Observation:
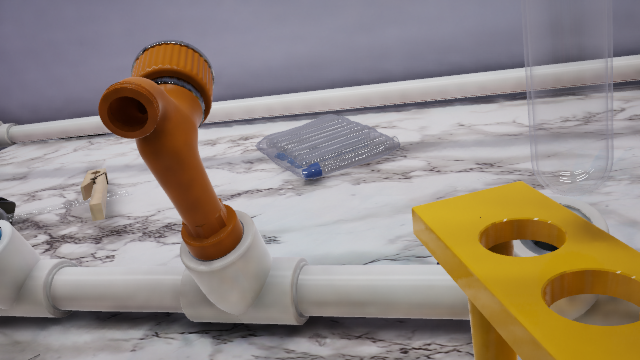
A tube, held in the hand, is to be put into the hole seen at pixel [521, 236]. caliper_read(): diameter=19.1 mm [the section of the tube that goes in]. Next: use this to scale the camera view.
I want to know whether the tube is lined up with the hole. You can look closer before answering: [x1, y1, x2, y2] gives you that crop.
[290, 0, 640, 350]
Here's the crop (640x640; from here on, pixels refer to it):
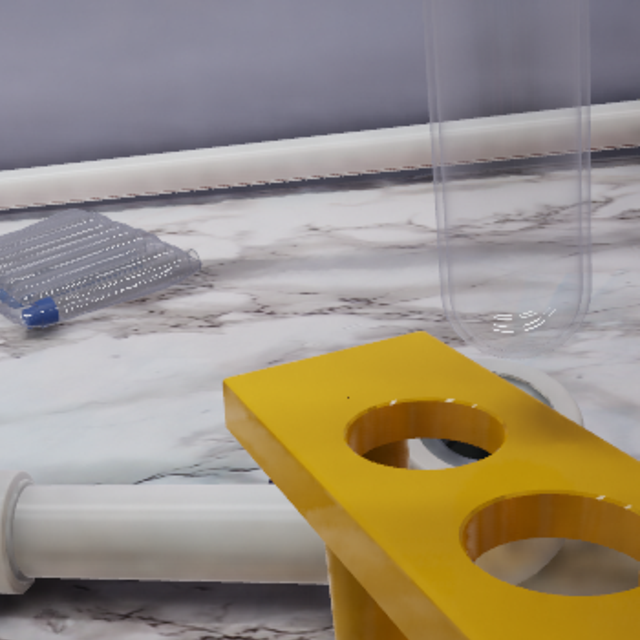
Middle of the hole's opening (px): (423, 431)
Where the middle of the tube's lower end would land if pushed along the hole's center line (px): (517, 412)
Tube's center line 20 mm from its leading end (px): (511, 220)
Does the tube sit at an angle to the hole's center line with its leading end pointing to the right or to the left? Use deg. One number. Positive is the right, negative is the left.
1
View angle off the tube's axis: 65°
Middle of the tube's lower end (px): (516, 352)
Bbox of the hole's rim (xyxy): [347, 398, 505, 468]
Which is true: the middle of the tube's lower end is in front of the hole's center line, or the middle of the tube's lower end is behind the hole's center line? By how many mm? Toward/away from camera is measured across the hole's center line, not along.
6.1 mm behind
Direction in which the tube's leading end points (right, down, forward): [0.19, 0.92, 0.36]
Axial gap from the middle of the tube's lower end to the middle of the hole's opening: 9.5 mm
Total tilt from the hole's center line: 1°
